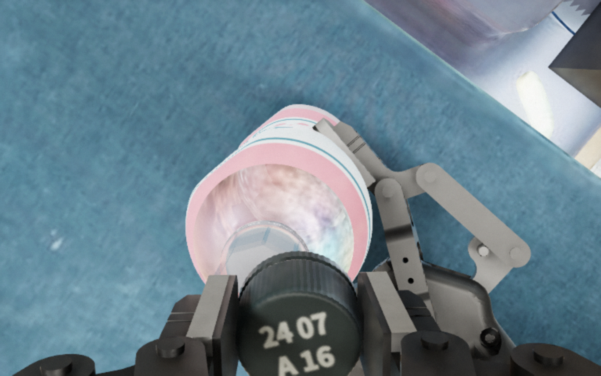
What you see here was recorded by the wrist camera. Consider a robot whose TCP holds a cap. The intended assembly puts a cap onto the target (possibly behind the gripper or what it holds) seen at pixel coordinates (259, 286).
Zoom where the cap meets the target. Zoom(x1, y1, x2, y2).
zoom(130, 56, 450, 376)
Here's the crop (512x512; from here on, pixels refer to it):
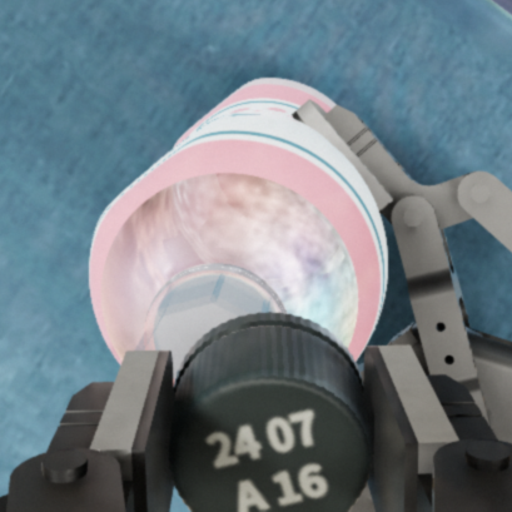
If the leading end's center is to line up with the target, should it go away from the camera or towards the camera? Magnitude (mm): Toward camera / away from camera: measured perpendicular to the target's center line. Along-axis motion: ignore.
1 mm towards
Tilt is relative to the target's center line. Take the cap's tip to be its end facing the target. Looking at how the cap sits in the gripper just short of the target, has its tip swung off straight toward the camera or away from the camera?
Its tip has swung 7° toward the camera.
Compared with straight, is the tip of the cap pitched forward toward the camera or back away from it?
The tip is pitched forward toward the camera.
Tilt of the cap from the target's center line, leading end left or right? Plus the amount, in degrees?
6° left
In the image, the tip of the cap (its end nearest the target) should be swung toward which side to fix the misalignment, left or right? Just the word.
right
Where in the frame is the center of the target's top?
(206, 368)
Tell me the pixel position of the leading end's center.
(268, 396)
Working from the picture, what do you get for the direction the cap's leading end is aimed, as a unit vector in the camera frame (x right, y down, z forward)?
[-0.03, -0.35, 0.94]
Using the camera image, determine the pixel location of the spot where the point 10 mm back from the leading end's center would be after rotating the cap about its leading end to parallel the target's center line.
(264, 422)
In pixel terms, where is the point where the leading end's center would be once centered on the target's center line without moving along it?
(203, 378)
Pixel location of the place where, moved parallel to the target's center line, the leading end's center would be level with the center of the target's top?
(270, 385)
